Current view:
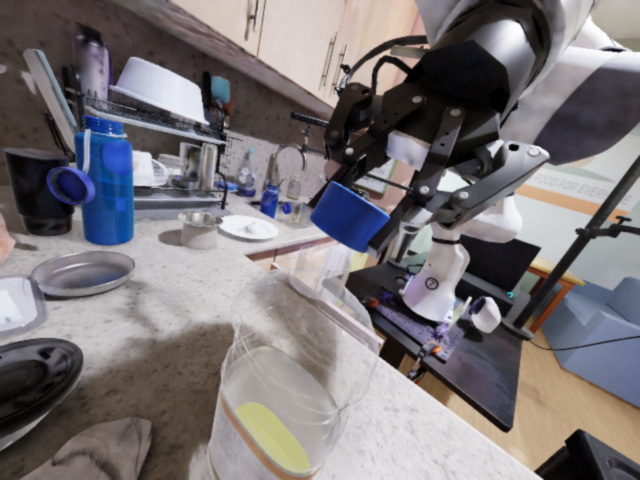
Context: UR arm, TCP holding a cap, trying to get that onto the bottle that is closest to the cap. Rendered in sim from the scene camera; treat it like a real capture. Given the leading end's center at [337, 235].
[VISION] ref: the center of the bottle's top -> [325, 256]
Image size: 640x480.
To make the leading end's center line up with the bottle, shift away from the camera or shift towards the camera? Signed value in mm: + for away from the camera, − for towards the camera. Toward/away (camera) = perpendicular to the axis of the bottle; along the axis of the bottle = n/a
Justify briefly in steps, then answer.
Leading end at [337, 235], bottle at [325, 256]
Gap along the axis ≈ 17.2 mm
Pushed straight on, it lands at [329, 258]
Its miss has a component of 1.0 px towards the camera
Scale that way ≈ 0.62 px/mm
Offset = 1.0 / 0.62 = 1.6 mm
Final answer: 1.6
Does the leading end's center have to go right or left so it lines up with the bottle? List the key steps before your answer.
Leading end at [337, 235], bottle at [325, 256]
Gap along the axis ≈ 17.2 mm
Pushed straight on, it lands at [329, 258]
Its miss has a component of 4.6 px right
Scale that way ≈ 1.52 px/mm
Offset = 4.6 / 1.52 = 3.0 mm
Final answer: left
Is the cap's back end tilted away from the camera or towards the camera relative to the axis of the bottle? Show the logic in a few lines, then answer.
If it were straight, the cap would be seen about 72° from end-on
It's seen about 81° from end-on
Its back end leans 81 - 72 = 9° away from the camera, so its leading end points towards the camera
Final answer: away
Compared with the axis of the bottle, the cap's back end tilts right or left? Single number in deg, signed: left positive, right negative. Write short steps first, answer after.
Leading end at [337, 235]
20 mm back along its center line: [355, 207]
If it were straight, that would be at [347, 204]
The difference has a component of 8.3 px right
At about 1.66 px/mm, that's 8.3 / 1.66 = 5.0 mm
Its back end leans asin(5.0 / 20) = 14° that way, so its leading end points left
Final answer: -14
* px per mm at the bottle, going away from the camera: 0.6
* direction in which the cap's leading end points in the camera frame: [-0.52, 0.83, 0.21]
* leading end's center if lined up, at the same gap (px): [333, 232]
